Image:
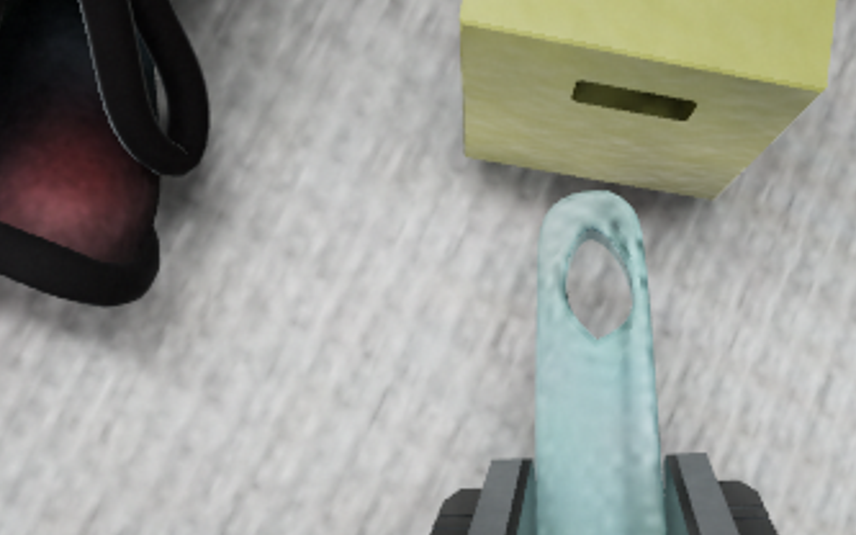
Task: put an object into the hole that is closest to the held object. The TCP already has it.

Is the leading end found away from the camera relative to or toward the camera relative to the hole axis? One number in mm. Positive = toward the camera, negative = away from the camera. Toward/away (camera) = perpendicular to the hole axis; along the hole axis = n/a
-12.9

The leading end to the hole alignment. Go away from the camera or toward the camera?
Toward

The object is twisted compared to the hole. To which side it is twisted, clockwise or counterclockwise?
Counterclockwise

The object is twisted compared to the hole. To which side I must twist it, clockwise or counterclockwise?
Clockwise

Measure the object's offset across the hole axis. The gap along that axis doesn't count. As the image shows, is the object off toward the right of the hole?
No

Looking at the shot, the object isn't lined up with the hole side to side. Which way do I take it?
Right

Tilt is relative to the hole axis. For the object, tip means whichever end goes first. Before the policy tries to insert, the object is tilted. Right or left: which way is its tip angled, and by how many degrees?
Left, 10 degrees

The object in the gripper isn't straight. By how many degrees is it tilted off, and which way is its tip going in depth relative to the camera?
4°, tip away from the camera

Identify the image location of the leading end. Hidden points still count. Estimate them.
[591, 196]

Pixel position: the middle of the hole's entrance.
[633, 101]

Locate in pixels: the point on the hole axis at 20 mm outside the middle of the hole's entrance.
[617, 216]

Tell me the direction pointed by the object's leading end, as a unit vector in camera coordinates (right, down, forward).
[-0.04, -0.98, 0.18]

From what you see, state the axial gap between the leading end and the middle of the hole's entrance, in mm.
13.7 mm

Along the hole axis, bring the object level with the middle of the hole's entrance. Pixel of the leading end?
[601, 123]

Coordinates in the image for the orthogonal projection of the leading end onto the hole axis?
[622, 180]

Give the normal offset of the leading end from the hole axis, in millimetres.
13.8 mm
